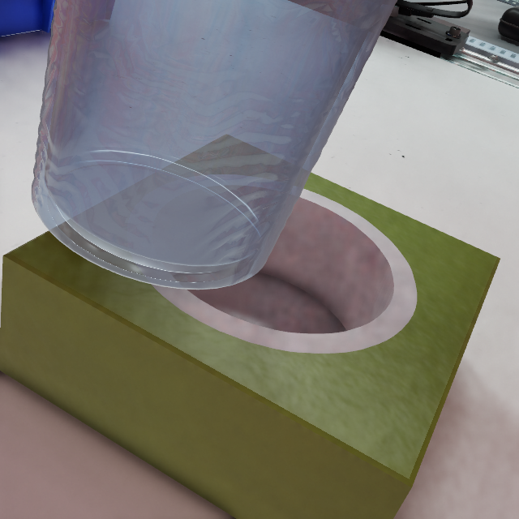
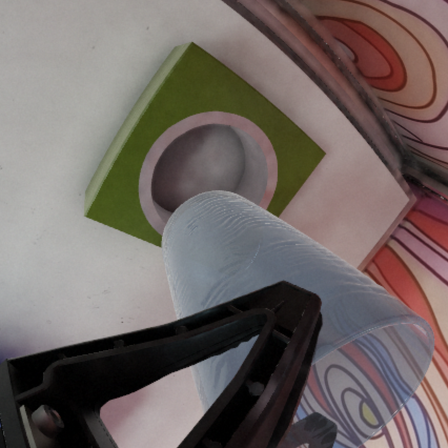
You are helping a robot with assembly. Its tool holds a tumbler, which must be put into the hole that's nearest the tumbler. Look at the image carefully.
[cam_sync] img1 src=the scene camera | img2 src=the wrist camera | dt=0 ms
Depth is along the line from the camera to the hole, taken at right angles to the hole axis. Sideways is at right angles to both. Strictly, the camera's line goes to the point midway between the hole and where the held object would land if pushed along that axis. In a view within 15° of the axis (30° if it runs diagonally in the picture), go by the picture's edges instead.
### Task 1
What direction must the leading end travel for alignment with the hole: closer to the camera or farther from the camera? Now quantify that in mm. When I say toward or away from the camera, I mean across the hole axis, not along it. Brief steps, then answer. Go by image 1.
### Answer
Image 1: leading end at (154, 219), hole at (275, 249)
Image 2: leading end at (213, 240), hole at (212, 184)
Let g be the gap along the axis, d the offset away from image 1's camera, and s the offset to the right in image 1
s ≈ -36.1 mm
In image 1 it looks -1.9 mm out along the axis: 0.85 g + 0.53 d + 0.06 s = -1.9
In image 2 it looks 26.4 mm out along the axis: 0.47 g - 0.71 d - 0.52 s = 26.4
Solving: g = 5.0 mm, d = -7.5 mm
Answer: 7.5 mm farther

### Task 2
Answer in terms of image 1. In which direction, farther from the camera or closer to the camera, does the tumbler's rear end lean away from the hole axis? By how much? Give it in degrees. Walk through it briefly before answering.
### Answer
If it were straight, the tumbler would be seen about 58° from end-on
It's seen about 61° from end-on
Its rear end leans 61 - 58 = 3° farther from the camera, so its leading end points closer to the camera
Answer: 3 deg farther

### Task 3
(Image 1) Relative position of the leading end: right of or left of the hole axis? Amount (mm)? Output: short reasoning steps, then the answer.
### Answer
Leading end at (154, 219), hole at (275, 249)
Gap along the axis ≈ 4.8 mm
Pushed straight in, it lands at (152, 233)
Its miss has a component of 123.9 px left
Scale that way ≈ 3.43 px/mm
Offset = 123.9 / 3.43 = 36.1 mm
Answer: 36.1 mm left

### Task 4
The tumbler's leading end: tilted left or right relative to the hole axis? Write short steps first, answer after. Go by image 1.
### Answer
Leading end at (154, 219)
50 mm back along its center line: (207, 48)
If it were straight, that would be at (186, 45)
The difference has a component of 19.8 px right
At about 4.16 px/mm, that's 19.8 / 4.16 = 4.8 mm
Its rear end leans asin(4.8 / 50) = 6° that way, so its leading end points left
Answer: left
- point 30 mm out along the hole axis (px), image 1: (303, 160)
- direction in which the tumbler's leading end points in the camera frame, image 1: [-0.33, 0.81, 0.48]
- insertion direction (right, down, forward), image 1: [-0.24, 0.80, 0.55]
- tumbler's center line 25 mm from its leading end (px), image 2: (226, 258)
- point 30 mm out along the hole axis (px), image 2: (231, 203)
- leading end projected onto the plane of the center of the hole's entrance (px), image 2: (211, 237)

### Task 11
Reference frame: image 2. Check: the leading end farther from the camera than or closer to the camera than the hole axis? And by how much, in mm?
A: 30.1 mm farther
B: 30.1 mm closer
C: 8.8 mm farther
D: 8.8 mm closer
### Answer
A

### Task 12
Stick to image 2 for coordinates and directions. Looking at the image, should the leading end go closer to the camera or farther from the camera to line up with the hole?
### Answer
closer
